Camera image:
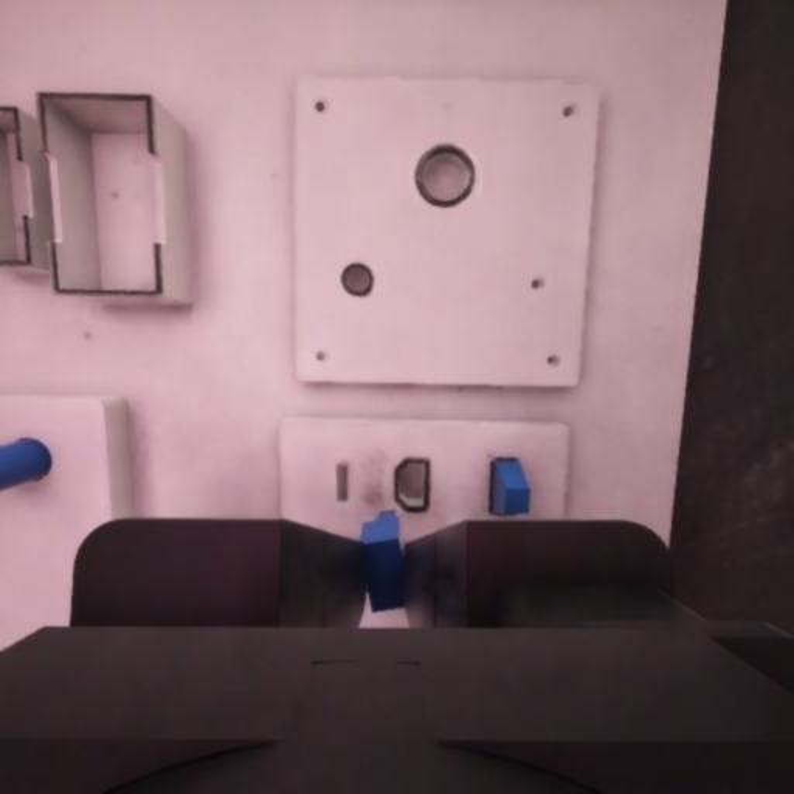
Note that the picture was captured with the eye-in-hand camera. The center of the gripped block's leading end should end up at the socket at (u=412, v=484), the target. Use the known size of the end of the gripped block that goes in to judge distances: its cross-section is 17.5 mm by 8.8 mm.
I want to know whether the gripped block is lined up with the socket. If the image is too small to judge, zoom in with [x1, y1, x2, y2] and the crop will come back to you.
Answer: [320, 420, 500, 600]
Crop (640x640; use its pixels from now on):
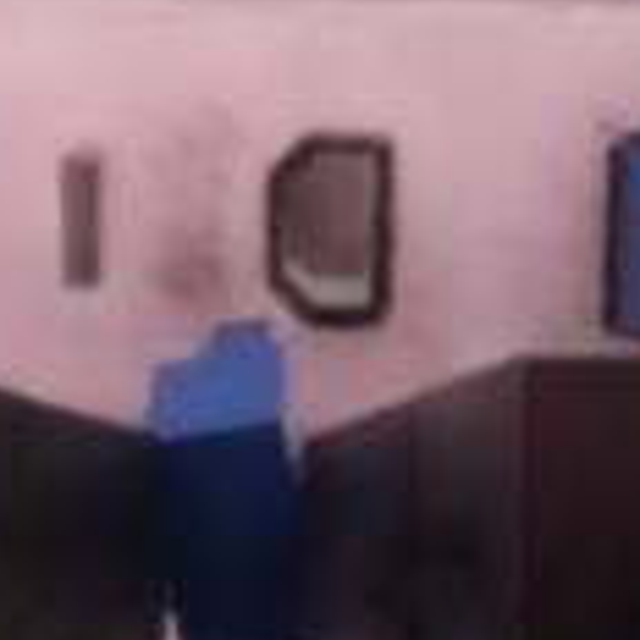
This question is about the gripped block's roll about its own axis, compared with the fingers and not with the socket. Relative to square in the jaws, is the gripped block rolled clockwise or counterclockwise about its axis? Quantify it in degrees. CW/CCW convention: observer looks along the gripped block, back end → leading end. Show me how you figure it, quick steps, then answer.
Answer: Across its leading end, its midline runs from [198, 417] to [286, 401]
Square in the fingers, that would run from [197, 409] to [287, 409]
So it's rolled about 11° counterclockwise
Final answer: Counterclockwise, 11°
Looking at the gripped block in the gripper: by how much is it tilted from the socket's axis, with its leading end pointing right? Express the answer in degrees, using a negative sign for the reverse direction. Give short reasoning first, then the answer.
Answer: Leading end at [242, 409]
20 mm back along its center line: [236, 518]
If it were straight, that would be at [236, 522]
The difference has a component of 0.2 px right
At about 11.93 px/mm, that's 0.2 / 11.93 = 0.0 mm
Its back end leans asin(0.0 / 20) = 0° that way
Final answer: 0
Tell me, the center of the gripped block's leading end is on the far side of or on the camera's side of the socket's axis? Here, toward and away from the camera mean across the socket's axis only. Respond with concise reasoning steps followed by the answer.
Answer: Leading end at [242, 409], socket at [330, 229]
Gap along the axis ≈ 22.1 mm
Pushed straight in, it lands at [248, 317]
Its miss has a component of 86.9 px away from the camera
Scale that way ≈ 8.43 px/mm
Offset = 86.9 / 8.43 = 10.3 mm
Final answer: Far side
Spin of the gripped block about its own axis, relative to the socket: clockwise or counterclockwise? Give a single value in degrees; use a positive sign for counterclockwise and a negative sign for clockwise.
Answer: 11
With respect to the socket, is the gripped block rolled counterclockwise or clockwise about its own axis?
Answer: Counterclockwise
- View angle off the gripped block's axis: 26°
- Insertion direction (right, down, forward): [0.00, -0.11, 0.99]
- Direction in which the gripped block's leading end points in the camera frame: [0.00, -0.10, 1.00]
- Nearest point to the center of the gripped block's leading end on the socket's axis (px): [339, 307]
